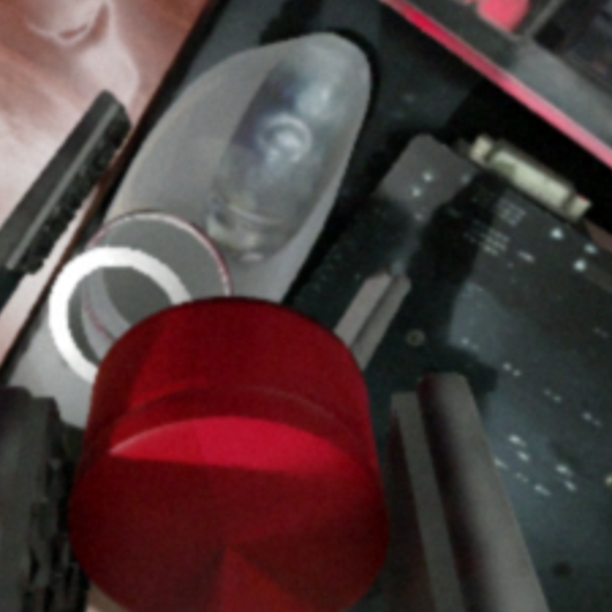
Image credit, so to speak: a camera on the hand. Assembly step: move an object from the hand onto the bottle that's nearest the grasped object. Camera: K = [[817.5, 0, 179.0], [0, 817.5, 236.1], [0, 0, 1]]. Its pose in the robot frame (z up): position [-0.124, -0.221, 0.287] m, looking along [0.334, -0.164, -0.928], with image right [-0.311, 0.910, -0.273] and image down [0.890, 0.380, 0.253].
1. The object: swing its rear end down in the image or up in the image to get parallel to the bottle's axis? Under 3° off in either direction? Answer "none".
Up

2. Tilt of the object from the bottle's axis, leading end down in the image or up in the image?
Up

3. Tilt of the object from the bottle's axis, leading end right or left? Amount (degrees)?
Left, 12°

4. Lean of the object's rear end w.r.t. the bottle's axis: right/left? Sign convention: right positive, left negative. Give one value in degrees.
+12

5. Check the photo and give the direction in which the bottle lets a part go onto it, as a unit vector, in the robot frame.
[0.00, 0.00, -1.00]

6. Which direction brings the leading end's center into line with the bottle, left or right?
Left

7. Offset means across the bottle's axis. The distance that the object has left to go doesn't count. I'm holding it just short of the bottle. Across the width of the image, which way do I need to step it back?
To the left.

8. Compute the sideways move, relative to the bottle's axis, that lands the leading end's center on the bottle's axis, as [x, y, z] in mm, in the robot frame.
[13.0, -22.1, 0.0]

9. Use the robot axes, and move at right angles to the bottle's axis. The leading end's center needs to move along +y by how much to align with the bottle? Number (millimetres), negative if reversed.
-22.1

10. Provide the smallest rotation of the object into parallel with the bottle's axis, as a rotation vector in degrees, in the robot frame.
[16, -9, 0]

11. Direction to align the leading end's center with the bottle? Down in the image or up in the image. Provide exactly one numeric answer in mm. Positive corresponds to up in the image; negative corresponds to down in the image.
-5.2

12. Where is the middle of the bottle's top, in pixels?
[121, 322]

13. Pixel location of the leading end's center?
[229, 412]

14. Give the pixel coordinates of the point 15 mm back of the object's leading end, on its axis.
[228, 519]

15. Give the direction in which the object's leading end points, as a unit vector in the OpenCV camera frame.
[0.06, -0.49, 0.87]

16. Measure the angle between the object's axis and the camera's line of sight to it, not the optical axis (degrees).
41°

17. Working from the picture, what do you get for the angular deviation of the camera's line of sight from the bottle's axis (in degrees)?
29°

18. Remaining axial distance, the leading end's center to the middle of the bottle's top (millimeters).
34.6 mm

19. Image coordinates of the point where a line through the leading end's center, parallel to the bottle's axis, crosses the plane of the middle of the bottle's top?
[280, 307]
